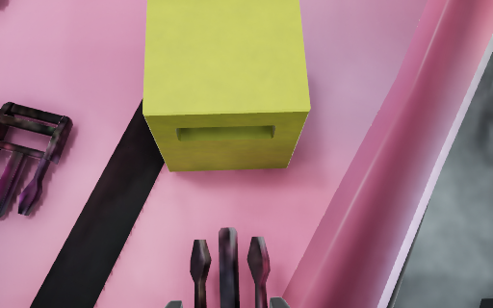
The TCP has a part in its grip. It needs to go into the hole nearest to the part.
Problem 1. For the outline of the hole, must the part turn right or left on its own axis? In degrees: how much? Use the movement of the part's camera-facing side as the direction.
right, 27°
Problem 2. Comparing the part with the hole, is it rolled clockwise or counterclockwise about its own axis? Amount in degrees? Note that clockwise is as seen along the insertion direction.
counterclockwise, 27°
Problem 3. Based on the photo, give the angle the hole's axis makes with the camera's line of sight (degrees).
67°
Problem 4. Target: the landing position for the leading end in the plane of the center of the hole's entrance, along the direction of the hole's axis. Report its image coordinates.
(225, 144)
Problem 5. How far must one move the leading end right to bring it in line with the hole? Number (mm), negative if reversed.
0.3
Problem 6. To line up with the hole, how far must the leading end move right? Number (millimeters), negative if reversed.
0.3
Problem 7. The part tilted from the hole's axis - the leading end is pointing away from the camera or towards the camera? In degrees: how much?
towards, 7°
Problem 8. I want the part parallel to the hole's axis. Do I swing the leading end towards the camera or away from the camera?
away
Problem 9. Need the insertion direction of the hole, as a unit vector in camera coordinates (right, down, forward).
[-0.05, -0.94, 0.34]
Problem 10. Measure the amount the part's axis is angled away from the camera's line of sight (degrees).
87°
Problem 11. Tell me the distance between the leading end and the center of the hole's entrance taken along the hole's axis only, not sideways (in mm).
22.8 mm
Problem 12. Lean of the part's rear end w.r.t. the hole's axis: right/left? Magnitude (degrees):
0°
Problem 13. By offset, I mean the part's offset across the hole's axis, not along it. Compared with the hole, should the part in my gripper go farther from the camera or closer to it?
It should go closer to the camera.
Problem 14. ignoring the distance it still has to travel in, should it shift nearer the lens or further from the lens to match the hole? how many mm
nearer the lens, 7.7 mm
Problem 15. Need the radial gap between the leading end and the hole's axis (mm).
7.7 mm
